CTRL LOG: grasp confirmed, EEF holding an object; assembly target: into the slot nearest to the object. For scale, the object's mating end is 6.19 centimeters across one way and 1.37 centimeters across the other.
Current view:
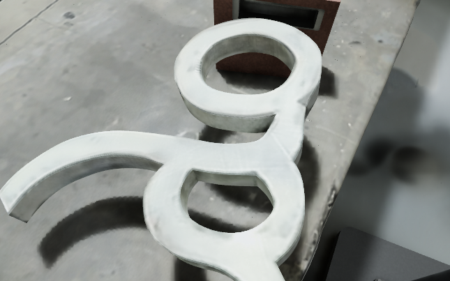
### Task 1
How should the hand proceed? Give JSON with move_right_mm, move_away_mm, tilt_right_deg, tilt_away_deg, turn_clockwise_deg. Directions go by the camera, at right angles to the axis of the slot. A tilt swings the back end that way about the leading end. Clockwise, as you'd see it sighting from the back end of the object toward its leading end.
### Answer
{"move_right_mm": 21.4, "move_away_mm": 7.3, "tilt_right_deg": 0, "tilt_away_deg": -1, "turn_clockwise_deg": 10}

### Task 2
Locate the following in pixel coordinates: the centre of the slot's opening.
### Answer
(277, 14)

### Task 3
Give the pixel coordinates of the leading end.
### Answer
(248, 27)

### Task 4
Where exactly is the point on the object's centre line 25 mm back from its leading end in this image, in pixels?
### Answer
(245, 51)

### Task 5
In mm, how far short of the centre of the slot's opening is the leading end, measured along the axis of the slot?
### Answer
28.2 mm

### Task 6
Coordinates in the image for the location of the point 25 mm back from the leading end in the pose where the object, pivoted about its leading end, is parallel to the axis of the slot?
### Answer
(245, 51)

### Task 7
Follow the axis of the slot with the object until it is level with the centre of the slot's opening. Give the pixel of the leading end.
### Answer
(251, 2)

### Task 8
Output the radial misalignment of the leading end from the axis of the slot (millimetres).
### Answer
22.6 mm
